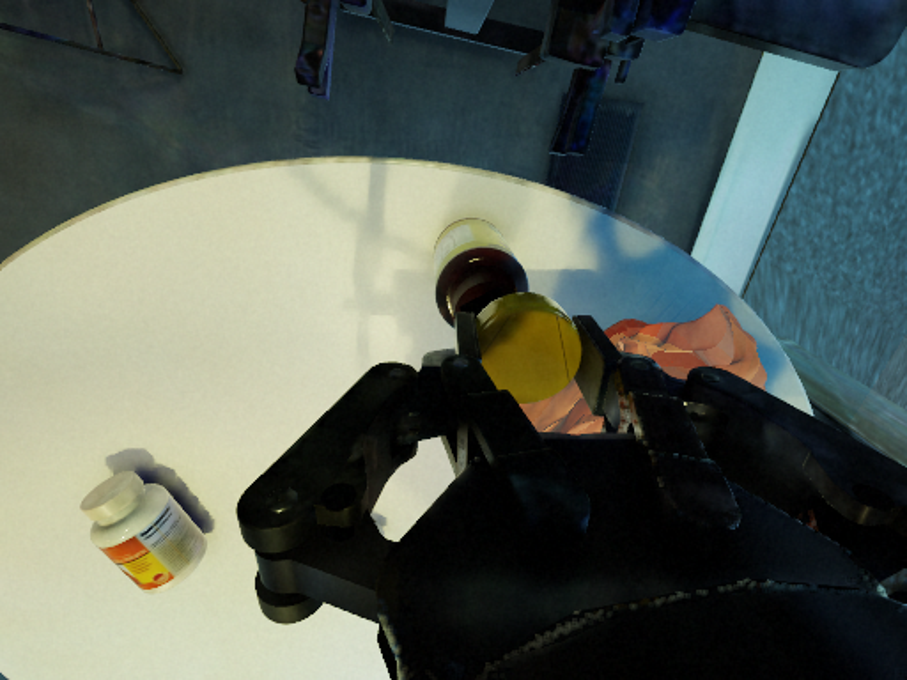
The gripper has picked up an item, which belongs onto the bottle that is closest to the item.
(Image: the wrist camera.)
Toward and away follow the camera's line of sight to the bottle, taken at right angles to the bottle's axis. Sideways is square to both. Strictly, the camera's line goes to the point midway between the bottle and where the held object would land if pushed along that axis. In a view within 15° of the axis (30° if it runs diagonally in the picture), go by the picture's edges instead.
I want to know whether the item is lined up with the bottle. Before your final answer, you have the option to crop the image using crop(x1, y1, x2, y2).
crop(410, 240, 590, 420)
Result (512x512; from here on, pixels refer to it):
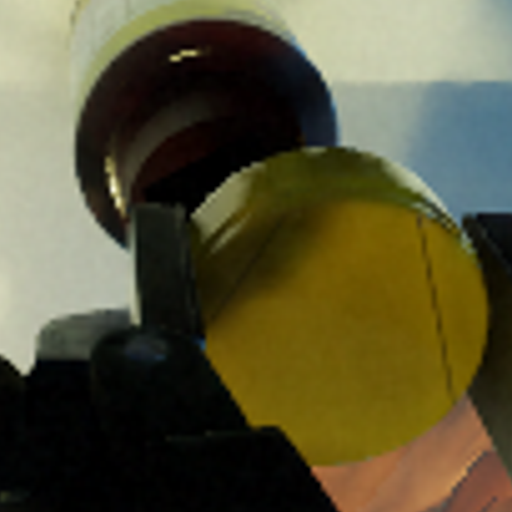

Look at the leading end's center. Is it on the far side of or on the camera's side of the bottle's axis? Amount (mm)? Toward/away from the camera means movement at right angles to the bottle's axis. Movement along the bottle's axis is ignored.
Camera's side, 2.2 mm

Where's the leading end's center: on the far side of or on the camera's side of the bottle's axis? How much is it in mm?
Camera's side, 2.2 mm
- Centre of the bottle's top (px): (225, 212)
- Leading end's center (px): (314, 283)
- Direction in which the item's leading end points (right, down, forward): [-0.04, -0.47, 0.88]
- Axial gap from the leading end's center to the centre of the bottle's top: 36.4 mm
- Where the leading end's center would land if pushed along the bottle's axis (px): (272, 181)
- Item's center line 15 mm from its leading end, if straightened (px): (336, 337)
